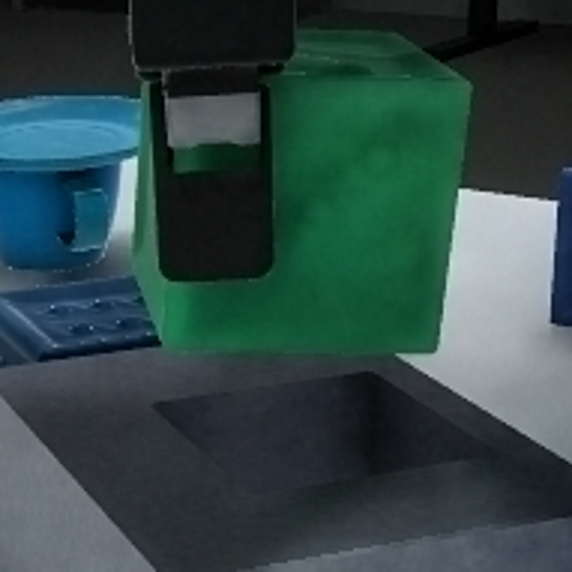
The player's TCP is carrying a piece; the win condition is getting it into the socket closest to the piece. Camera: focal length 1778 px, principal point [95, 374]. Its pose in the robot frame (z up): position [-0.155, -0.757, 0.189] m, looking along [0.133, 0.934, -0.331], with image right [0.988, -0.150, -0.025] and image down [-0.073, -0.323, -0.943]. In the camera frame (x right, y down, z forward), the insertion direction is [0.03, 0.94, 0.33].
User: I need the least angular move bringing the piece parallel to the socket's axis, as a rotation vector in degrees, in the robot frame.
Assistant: [-2, -4, 0]
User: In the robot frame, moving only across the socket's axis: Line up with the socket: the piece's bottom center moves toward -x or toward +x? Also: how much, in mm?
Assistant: 9 mm +x
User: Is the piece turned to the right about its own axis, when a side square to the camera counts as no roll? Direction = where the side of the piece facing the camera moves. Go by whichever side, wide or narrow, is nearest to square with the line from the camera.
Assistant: yes
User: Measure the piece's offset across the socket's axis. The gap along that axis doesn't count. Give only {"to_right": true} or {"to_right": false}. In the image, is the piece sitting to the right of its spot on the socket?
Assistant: {"to_right": false}
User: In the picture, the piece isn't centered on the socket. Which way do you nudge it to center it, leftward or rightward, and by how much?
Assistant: Rightward, 9 mm
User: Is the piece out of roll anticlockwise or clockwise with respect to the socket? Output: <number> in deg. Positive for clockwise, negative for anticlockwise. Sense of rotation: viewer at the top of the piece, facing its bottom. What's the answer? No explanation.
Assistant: 13.7
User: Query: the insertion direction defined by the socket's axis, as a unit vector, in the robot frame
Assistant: [0.00, 0.00, -1.00]
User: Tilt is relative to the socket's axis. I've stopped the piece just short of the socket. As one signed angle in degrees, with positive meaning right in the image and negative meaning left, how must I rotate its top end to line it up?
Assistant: -4.3°
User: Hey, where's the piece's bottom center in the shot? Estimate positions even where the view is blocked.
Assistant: [275, 310]
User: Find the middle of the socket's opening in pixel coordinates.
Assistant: [316, 427]
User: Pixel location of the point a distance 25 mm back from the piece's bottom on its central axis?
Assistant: [285, 192]
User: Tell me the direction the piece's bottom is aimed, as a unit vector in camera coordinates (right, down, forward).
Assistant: [-0.05, 0.94, 0.35]
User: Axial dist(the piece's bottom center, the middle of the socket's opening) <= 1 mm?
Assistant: no
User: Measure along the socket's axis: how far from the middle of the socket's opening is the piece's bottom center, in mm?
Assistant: 26 mm
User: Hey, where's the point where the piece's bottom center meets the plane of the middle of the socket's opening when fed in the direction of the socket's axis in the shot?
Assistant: [274, 429]
